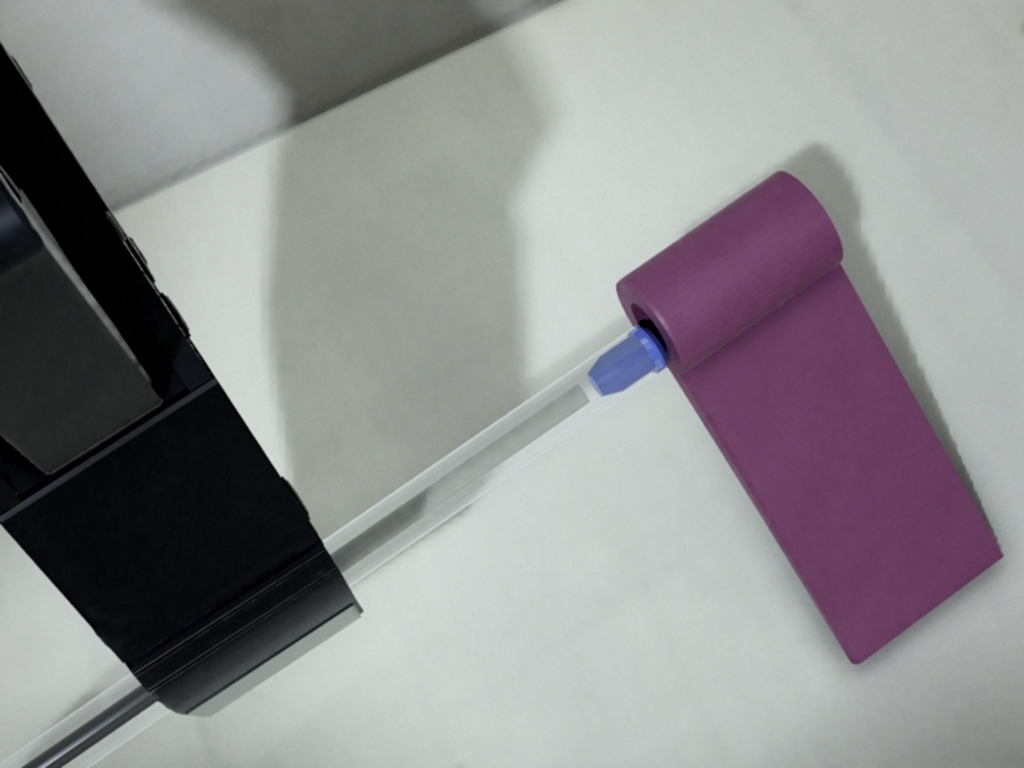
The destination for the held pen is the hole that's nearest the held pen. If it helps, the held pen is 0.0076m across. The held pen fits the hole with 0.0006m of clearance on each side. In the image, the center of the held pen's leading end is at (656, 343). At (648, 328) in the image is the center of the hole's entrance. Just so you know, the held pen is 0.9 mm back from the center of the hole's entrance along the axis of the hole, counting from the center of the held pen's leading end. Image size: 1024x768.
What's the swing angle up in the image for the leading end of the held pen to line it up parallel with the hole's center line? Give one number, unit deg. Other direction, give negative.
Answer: 0
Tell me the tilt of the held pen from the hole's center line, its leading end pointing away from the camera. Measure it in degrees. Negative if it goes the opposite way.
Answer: -1
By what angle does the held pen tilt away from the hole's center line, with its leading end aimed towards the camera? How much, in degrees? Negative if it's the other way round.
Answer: 1
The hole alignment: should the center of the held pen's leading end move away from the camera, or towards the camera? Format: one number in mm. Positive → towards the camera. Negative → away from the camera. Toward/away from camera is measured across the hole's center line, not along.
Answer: -2.0
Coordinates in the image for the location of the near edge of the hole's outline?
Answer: (654, 324)
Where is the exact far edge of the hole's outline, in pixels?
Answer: (643, 332)
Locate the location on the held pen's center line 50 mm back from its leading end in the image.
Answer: (371, 539)
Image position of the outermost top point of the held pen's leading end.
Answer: (641, 321)
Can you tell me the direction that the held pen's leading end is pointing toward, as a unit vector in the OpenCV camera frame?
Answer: [0.82, -0.56, 0.12]
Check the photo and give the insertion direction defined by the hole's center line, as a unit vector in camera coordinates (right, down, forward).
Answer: [0.81, -0.56, 0.15]
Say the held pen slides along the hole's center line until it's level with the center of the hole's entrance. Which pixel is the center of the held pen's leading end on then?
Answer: (660, 339)
